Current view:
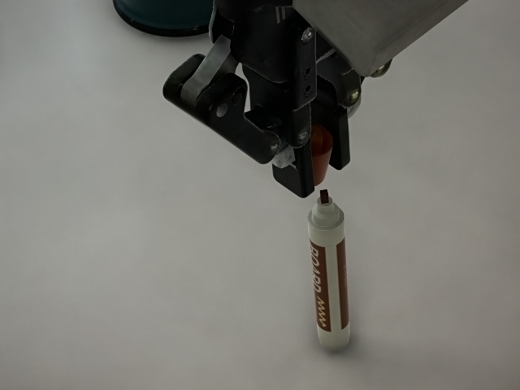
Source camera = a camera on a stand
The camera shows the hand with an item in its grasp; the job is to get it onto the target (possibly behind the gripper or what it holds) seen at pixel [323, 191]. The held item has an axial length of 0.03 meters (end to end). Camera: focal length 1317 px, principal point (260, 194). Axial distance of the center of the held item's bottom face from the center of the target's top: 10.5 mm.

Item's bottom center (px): (306, 171)
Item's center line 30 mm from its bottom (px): (312, 133)
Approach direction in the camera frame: [0.08, 0.69, 0.71]
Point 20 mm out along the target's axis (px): (321, 161)
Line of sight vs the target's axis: 44°
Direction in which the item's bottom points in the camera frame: [-0.06, 0.56, 0.82]
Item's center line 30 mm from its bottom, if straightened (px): (302, 125)
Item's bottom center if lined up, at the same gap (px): (322, 176)
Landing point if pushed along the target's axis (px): (307, 187)

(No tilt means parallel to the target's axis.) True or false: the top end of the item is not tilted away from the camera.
True

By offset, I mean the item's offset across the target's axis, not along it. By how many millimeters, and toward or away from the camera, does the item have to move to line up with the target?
3.7 mm toward the camera.

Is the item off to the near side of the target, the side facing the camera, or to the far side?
far

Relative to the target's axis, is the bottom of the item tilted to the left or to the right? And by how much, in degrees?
Left, 8°

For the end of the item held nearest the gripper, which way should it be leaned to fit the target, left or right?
left
